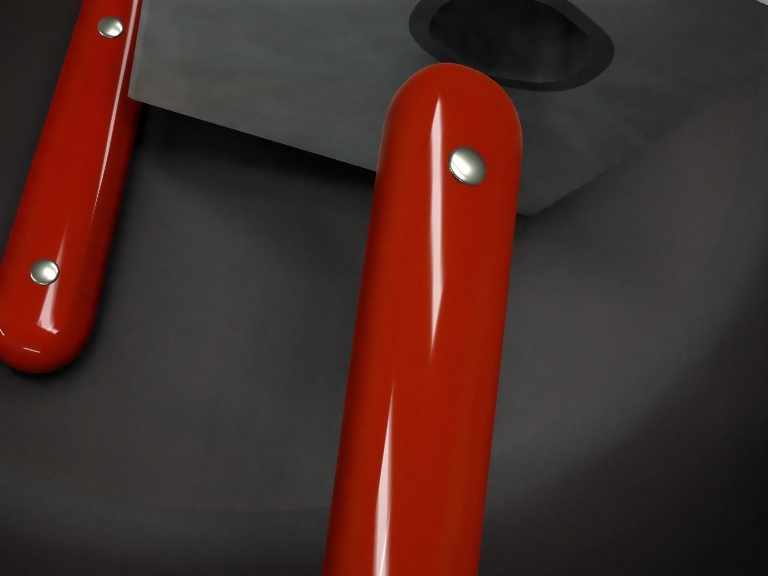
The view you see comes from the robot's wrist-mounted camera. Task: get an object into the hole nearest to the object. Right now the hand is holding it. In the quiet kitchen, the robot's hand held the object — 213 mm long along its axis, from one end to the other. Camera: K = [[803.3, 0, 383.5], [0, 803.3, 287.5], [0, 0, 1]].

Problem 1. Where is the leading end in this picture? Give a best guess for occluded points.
(461, 74)
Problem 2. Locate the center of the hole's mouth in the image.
(511, 41)
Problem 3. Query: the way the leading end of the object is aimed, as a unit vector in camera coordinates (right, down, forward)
[0.13, -0.91, 0.38]
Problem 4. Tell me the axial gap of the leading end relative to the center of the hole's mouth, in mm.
10.2
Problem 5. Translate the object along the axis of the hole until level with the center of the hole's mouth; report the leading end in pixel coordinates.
(469, 7)
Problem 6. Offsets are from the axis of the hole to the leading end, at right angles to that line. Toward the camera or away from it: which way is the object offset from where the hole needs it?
Toward
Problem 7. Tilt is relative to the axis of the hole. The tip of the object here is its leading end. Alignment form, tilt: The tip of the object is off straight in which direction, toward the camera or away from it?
The tip is off straight by 5° away from the camera.
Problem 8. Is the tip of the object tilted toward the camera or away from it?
away
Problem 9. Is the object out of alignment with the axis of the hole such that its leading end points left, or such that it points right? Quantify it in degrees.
0°
